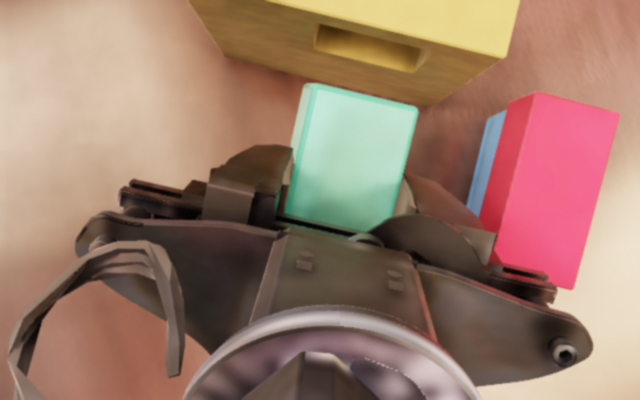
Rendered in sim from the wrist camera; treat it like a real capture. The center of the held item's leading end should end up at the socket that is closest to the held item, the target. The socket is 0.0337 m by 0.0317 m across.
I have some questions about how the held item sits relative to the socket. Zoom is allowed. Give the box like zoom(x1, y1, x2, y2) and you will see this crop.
zoom(290, 0, 590, 300)
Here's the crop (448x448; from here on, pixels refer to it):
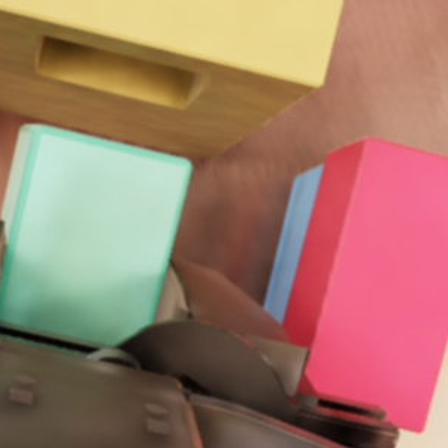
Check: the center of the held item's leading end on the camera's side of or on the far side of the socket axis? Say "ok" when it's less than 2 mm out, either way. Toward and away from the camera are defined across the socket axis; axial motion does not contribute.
camera's side
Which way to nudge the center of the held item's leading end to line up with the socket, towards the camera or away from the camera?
away
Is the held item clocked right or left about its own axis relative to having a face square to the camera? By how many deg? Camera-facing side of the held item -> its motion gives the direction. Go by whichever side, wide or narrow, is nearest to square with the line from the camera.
right, 11°
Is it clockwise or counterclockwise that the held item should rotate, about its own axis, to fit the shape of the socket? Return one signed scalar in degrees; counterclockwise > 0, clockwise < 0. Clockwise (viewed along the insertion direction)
8
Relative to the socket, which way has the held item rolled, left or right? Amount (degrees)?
right, 8°
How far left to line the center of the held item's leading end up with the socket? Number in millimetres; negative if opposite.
0.1
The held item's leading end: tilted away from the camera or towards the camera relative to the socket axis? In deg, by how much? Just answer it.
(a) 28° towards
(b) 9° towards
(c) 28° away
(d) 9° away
b
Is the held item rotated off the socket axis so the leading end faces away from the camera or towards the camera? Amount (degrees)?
towards, 9°
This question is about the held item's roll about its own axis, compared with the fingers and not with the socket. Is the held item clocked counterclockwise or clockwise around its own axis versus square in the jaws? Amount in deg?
clockwise, 8°
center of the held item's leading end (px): (102, 139)
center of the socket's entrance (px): (117, 75)
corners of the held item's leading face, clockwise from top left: (20, 121), (35, 122), (195, 161), (158, 154)
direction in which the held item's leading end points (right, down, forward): [0.23, -0.96, -0.17]
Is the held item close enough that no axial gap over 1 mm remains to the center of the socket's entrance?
no
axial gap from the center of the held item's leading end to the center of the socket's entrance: 14.7 mm
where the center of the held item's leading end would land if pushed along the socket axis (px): (120, 64)
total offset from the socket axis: 8.5 mm
